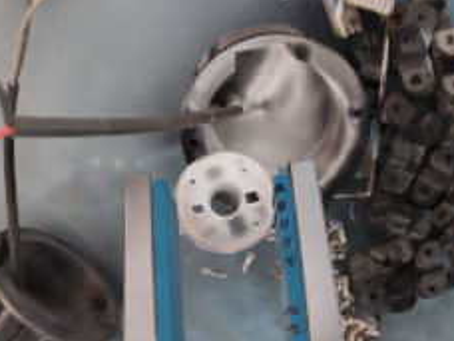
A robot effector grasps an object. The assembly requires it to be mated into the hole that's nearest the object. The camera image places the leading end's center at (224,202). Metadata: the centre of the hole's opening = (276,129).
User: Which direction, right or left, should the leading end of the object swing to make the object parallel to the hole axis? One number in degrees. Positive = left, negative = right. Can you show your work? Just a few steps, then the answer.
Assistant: Leading end at (224,202)
10 mm back along its center line: (224,213)
If it were straight, that would be at (224,218)
The difference has a component of 1.0 px right
At about 4.31 px/mm, that's 1.0 / 4.31 = 0.2 mm
Its tail end leans asin(0.2 / 10) = 1° that way, so its leading end points left
Answer: -1
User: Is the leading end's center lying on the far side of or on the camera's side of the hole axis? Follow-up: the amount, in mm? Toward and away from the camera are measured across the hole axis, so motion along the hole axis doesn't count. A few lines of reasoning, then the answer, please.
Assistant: Leading end at (224,202), hole at (276,129)
Gap along the axis ≈ 10.9 mm
Pushed straight in, it lands at (225,186)
Its miss has a component of 49.8 px away from the camera
Scale that way ≈ 3.59 px/mm
Offset = 49.8 / 3.59 = 13.9 mm
Answer: far side, 13.9 mm
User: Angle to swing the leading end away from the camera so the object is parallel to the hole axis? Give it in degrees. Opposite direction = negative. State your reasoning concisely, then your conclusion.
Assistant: Leading end at (224,202)
10 mm back along its center line: (224,213)
If it were straight, that would be at (224,218)
The difference has a component of 4.4 px towards the camera
At about 3.91 px/mm, that's 4.4 / 3.91 = 1.1 mm
Its tail end leans asin(1.1 / 10) = 6° that way, so its leading end points away from the camera
Answer: -6
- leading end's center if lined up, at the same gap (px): (280,141)
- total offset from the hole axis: 20.8 mm
